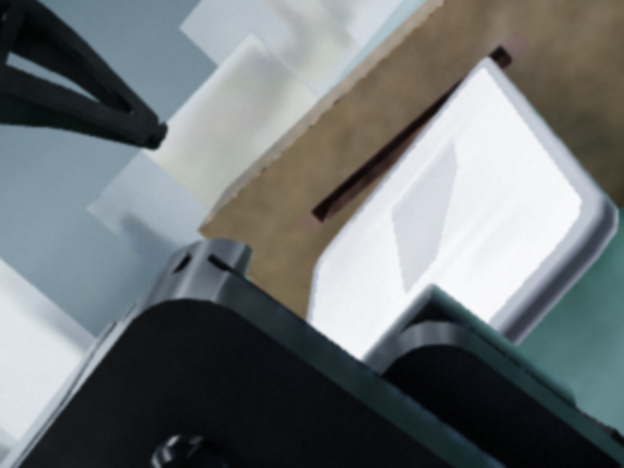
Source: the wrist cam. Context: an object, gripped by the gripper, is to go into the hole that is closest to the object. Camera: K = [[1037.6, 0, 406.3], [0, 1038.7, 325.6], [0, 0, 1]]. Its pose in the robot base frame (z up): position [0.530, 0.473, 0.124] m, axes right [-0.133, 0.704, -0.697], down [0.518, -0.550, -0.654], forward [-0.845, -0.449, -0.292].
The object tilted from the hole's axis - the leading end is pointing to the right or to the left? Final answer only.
left
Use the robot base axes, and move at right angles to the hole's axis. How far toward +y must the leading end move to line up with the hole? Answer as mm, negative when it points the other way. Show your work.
Move to the right ≈ -1.6 mm, along [0.00, 0.45, -0.89]
Move away from the viewer ≈ -1.2 mm, along [0.00, -0.89, -0.45]
y: -1.6 × 0.45 + -1.2 × -0.89 = 0.3 mm
Answer: 0.3
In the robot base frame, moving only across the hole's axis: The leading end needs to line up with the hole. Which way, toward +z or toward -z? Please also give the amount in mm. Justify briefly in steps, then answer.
Move to the right ≈ -1.6 mm, along [0.00, 0.45, -0.89]
Move away from the viewer ≈ -1.2 mm, along [0.00, -0.89, -0.45]
z: -1.6 × -0.89 + -1.2 × -0.45 = 2.0 mm
Answer: +z, 2.0 mm
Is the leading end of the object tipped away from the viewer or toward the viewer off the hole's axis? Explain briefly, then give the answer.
If it were straight, the object would be seen about 24° from end-on
It's seen about 13° from end-on
Its rear end leans 24 - 13 = 11° toward the viewer, so its leading end points away from the viewer
Answer: away
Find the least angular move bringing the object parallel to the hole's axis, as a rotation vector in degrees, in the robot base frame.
[0, 0, -13]
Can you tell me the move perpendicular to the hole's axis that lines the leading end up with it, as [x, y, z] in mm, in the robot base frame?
[0.0, 0.3, 2.0]
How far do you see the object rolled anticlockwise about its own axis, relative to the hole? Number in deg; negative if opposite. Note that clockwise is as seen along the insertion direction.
7
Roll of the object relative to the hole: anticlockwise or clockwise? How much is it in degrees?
anticlockwise, 7°
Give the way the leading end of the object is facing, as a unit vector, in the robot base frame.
[-0.97, -0.23, 0.00]
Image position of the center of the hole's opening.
(406, 140)
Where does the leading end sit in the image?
(403, 165)
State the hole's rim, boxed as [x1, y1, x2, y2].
[310, 45, 514, 224]
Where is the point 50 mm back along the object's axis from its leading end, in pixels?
(408, 208)
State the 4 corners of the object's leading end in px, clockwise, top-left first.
(477, 63), (488, 73), (334, 260), (323, 251)
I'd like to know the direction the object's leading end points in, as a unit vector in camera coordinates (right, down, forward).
[-0.03, -0.37, 0.93]
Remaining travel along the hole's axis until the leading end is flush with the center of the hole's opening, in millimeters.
17.0 mm
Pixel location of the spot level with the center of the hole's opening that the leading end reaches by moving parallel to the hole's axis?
(410, 144)
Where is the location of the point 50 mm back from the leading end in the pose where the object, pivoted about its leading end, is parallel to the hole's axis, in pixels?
(378, 236)
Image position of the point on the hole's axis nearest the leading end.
(399, 160)
